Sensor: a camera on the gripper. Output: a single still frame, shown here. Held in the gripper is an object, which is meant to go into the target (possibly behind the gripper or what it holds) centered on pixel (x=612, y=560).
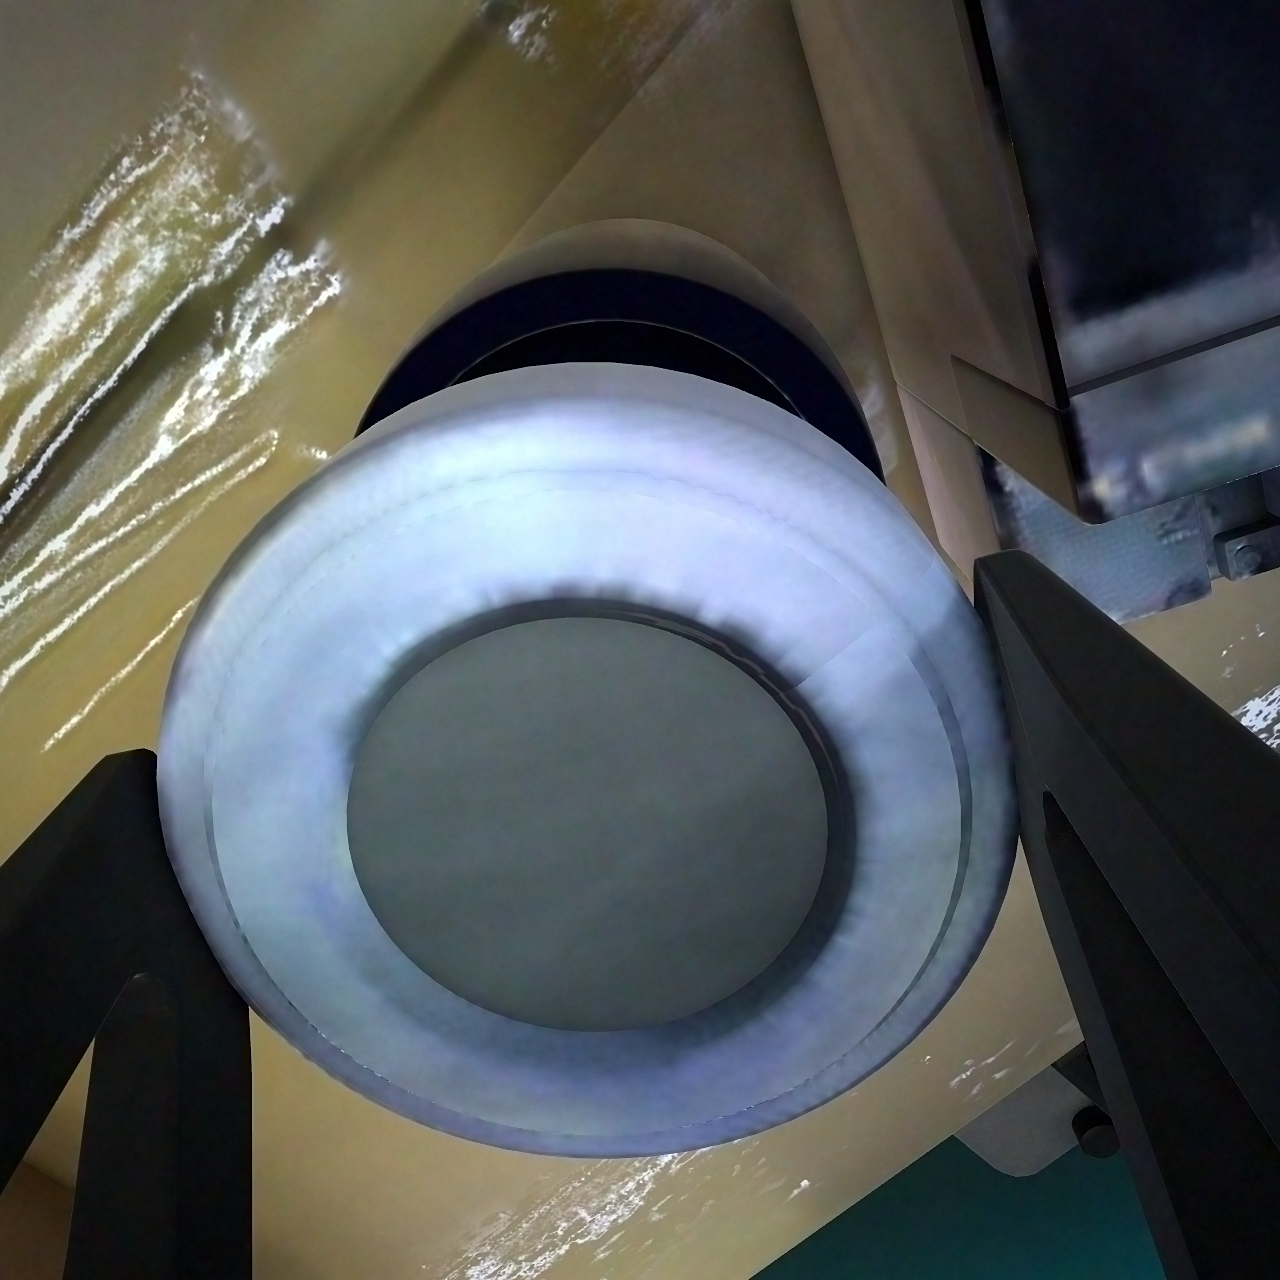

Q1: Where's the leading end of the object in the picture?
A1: [598, 743]

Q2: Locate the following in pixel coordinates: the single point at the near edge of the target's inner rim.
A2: [637, 321]

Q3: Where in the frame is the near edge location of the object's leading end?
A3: [637, 364]

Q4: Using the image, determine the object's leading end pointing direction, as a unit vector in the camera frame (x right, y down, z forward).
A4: [0.02, -0.38, 0.92]

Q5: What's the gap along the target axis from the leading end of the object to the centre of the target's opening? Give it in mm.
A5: 63.6 mm

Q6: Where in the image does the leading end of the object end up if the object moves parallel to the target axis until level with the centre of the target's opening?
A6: [619, 529]

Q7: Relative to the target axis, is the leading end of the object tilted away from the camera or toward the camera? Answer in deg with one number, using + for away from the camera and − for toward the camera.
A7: -1.3

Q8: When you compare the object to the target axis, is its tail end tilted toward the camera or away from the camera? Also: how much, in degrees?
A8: 1.3 degrees away

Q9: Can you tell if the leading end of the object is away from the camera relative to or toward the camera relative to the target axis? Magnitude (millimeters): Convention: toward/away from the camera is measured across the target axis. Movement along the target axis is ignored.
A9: 4.4 mm toward

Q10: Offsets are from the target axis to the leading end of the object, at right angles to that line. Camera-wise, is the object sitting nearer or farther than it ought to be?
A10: nearer

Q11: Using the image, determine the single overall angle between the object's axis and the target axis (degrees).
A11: 1.4
